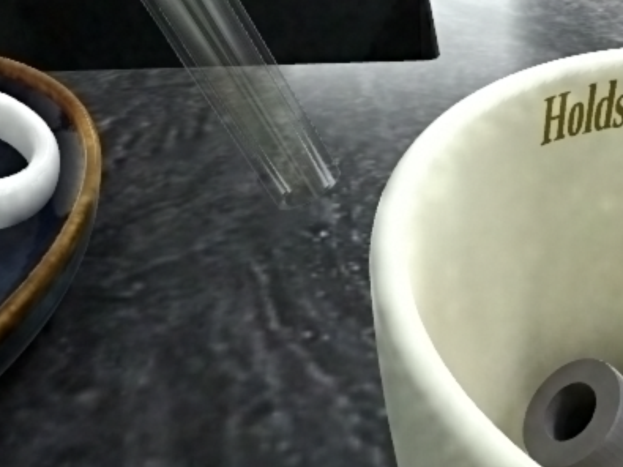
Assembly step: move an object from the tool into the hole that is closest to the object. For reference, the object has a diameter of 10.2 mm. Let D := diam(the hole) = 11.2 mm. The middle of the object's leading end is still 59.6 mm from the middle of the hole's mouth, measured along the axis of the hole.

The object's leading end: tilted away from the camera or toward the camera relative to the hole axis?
Away

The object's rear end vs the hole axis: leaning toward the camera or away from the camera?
Toward

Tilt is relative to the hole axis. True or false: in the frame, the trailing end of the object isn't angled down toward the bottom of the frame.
True

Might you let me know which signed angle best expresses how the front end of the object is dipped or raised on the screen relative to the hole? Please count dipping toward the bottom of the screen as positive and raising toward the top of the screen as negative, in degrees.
+18°

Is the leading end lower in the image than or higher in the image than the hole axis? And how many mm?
Higher, 1.8 mm

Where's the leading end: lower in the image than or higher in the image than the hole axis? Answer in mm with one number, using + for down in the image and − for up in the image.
-1.8

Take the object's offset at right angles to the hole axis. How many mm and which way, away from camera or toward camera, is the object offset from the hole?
3.9 mm away from the camera.

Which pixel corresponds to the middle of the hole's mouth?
(569, 411)

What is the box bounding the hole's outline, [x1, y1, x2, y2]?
[543, 382, 596, 441]

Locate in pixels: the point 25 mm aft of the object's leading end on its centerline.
(209, 29)

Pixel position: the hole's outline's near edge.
(587, 425)

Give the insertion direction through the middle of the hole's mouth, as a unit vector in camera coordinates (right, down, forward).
[0.66, 0.58, 0.47]

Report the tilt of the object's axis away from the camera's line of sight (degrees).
71 degrees

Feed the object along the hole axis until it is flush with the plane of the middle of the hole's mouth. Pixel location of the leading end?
(563, 393)

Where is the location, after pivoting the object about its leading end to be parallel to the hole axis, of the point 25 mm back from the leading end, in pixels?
(158, 68)
